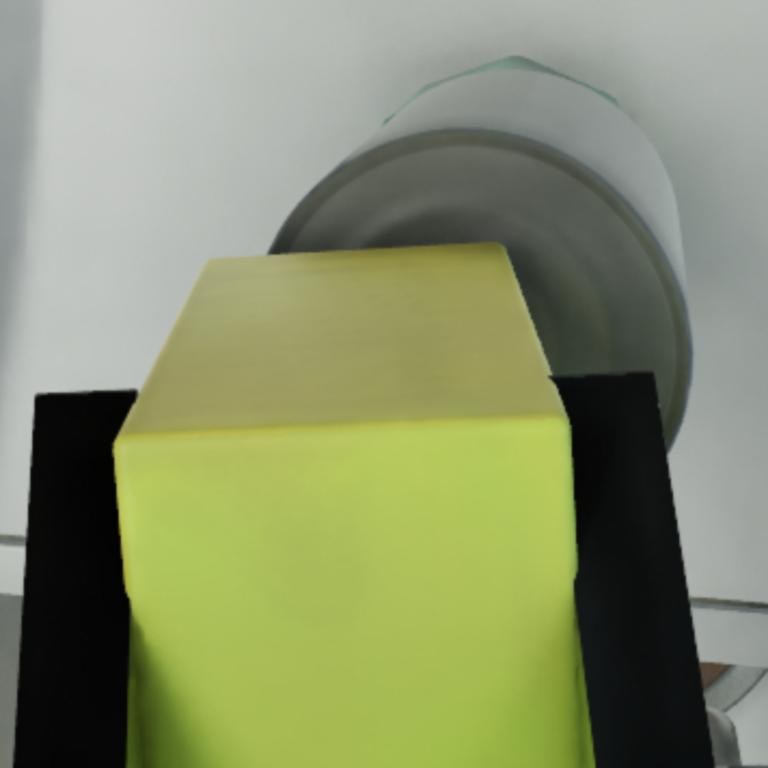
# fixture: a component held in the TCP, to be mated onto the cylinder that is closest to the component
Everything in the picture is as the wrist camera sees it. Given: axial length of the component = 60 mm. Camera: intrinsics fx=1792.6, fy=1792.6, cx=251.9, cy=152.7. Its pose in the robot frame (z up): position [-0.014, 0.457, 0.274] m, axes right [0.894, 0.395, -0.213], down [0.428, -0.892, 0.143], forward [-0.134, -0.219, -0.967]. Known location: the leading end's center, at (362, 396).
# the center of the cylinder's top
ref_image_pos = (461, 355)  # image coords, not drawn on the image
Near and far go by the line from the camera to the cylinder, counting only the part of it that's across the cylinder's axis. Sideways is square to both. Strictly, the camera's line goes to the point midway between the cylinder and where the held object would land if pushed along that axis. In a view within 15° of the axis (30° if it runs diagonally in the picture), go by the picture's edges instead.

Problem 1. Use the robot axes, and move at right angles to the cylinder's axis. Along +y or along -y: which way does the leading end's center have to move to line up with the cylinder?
+y
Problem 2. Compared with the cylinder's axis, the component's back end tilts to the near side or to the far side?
near side
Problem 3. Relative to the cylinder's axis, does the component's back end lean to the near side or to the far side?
near side
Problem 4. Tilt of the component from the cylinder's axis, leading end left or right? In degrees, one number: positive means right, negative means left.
-7
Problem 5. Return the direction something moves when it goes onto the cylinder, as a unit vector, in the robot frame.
[0.00, 0.00, -1.00]
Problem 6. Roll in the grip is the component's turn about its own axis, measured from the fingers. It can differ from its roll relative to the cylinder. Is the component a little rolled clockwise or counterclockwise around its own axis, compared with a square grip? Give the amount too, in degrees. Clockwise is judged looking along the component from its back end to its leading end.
0°
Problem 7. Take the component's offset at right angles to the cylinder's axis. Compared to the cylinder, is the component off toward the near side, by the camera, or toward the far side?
Toward the far side, 6.8 mm.
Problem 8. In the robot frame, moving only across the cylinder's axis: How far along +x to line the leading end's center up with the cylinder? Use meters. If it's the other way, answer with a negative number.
0.0069
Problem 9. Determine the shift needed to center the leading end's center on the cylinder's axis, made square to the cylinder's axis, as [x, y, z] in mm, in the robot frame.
[6.9, 6.8, 0.0]
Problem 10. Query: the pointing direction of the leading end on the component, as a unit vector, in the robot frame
[-0.13, -0.07, -0.99]
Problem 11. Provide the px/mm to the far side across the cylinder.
9.8
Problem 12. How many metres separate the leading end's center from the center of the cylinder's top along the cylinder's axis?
0.0047 m
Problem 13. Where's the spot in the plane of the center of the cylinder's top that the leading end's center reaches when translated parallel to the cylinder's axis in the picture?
(369, 383)
